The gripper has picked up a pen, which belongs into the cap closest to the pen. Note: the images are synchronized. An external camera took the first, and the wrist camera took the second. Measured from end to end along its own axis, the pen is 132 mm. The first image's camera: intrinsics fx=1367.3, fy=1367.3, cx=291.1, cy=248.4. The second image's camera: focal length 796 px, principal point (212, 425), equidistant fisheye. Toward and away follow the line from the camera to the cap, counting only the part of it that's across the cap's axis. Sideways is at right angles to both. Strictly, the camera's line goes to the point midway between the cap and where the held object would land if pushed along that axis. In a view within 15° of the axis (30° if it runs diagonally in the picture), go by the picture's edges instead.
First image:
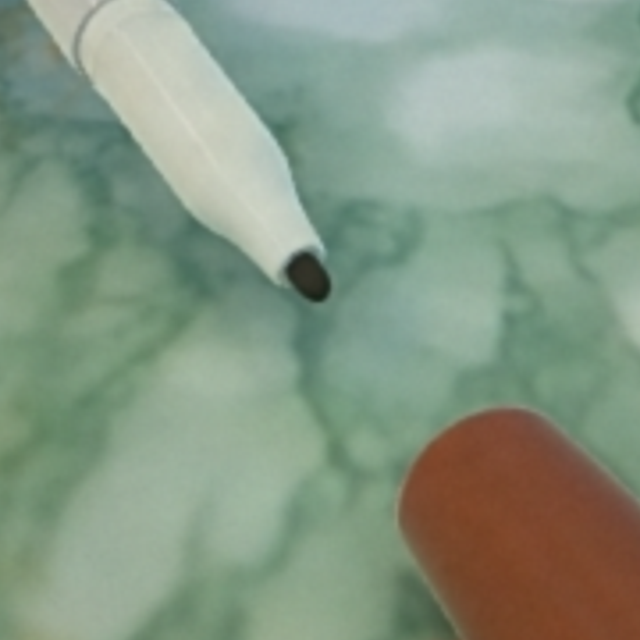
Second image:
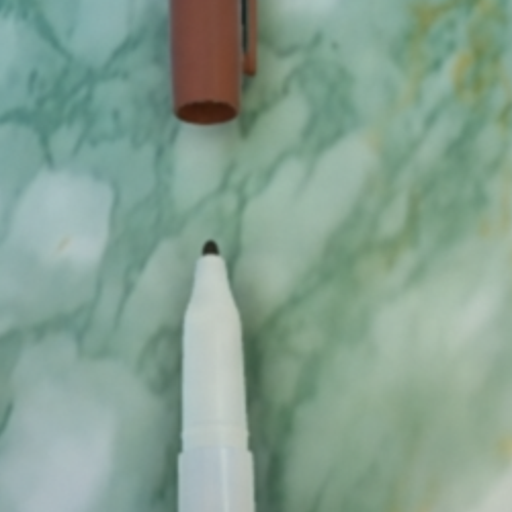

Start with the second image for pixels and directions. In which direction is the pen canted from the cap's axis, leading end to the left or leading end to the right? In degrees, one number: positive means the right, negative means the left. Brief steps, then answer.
Leading end at (210, 240)
30 mm back along its center line: (214, 435)
If it were straight, that would be at (213, 442)
The difference has a component of 0.9 px to the right
At about 7.11 px/mm, that's 0.9 / 7.11 = 0.1 mm
Its rear end leans asin(0.1 / 30) = 0° that way
Answer: 0
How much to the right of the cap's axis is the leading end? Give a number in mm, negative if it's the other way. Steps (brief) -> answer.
Leading end at (210, 240), cap at (206, 113)
Gap along the axis ≈ 20.8 mm
Pushed straight in, it lands at (207, 112)
Its miss has a component of 1.2 px to the right
Scale that way ≈ 6.48 px/mm
Offset = 1.2 / 6.48 = 0.2 mm
Answer: 0.2
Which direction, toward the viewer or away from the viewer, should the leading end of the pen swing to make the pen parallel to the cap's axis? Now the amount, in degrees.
15° toward
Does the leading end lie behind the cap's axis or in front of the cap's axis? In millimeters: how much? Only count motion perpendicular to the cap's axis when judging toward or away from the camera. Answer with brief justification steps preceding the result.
The second image: leading end at (210, 240), cap at (206, 113)
The first image: leading end at (324, 298), cap at (480, 485)
Let g be the gap along the axis, d the offset away from the second image's camera, and s the offset to the right in the second image
s ≈ 0.2 mm
In the second image it looks 19.1 mm out along the axis: 0.92 g + 0.39 d = 19.1
In the first image it looks 15.9 mm out along the axis: 0.75 g - 0.65 d + 0.09 s = 15.9
Solving: g = 20.9 mm, d = -0.3 mm
Answer: 0.3 mm in front
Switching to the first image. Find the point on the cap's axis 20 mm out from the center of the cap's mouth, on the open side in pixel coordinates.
(333, 306)
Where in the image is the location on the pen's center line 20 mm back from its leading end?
(196, 127)
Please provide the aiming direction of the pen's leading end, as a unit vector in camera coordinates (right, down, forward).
[0.47, 0.62, -0.62]
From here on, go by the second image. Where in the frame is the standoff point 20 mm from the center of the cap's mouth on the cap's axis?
(209, 235)
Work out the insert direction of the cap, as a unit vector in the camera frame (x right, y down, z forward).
[-0.02, -1.00, 0.00]
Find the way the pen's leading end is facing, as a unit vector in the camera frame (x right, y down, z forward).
[-0.02, -0.96, 0.27]
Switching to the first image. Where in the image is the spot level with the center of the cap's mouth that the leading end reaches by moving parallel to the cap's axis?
(475, 483)
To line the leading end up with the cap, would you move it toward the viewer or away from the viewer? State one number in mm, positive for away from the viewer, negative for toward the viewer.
0.4
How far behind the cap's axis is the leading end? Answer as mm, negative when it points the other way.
-0.4
